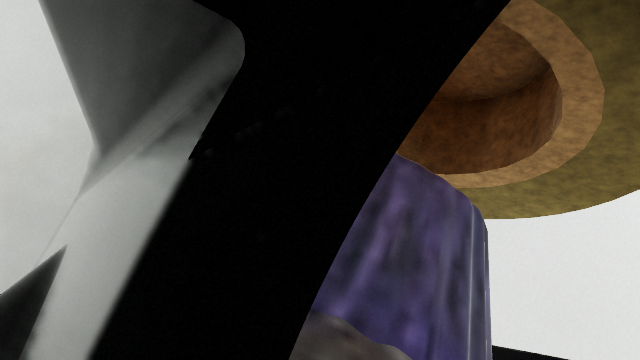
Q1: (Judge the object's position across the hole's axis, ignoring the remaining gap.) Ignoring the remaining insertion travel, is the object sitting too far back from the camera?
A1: No.
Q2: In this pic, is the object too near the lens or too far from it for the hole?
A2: Too near
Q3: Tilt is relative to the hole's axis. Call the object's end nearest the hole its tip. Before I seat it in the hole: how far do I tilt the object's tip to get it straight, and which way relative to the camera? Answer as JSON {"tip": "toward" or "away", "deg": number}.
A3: {"tip": "away", "deg": 12}
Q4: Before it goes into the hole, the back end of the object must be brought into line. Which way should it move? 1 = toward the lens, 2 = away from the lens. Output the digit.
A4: 1
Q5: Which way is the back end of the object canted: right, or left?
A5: It's canted left.
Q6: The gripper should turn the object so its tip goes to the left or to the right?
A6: So the tip goes to the left.
